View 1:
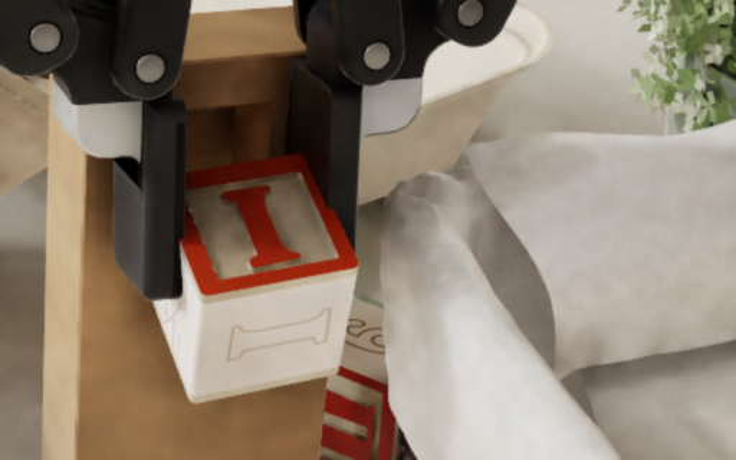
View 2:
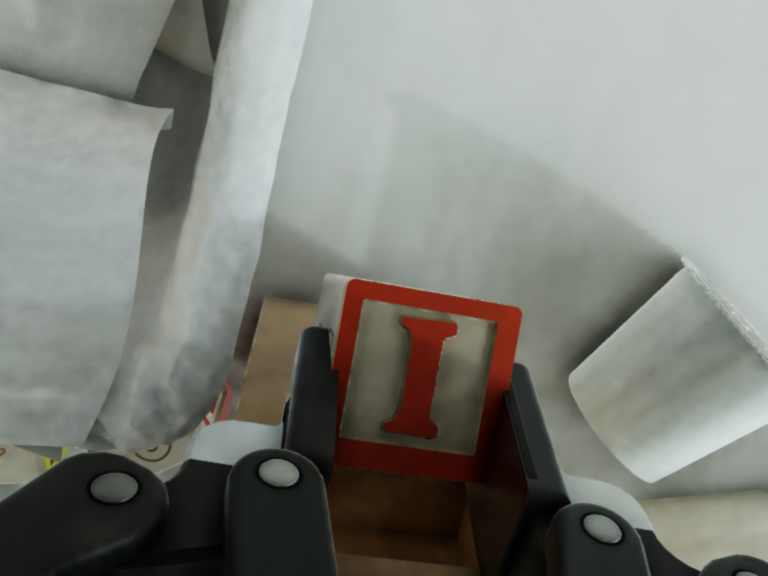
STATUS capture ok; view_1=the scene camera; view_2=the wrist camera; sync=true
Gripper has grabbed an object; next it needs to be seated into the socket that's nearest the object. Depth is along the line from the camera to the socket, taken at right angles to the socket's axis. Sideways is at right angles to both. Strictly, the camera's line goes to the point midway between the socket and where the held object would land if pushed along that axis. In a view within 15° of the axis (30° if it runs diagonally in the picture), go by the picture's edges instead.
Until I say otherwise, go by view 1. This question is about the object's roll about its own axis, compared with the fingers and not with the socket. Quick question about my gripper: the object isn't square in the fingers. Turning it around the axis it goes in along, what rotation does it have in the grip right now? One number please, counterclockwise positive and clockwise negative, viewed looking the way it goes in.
5°

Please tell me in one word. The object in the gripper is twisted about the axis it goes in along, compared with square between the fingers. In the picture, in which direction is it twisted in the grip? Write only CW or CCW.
CCW

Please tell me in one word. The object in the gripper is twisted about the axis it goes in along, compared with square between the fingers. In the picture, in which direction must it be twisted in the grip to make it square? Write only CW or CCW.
CW

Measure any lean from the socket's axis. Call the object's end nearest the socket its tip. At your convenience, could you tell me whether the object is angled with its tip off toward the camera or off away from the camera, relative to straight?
Toward

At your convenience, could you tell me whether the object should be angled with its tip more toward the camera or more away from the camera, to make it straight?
Away

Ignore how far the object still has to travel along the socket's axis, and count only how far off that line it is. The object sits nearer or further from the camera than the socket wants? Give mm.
Further, 6.8 mm.

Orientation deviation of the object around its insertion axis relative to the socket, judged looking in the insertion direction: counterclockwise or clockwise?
counterclockwise

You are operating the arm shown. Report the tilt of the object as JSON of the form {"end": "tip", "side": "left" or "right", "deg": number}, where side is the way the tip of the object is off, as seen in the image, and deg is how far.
{"end": "tip", "side": "right", "deg": 12}

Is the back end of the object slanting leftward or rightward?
It slants leftward.

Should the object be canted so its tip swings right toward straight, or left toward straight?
Left
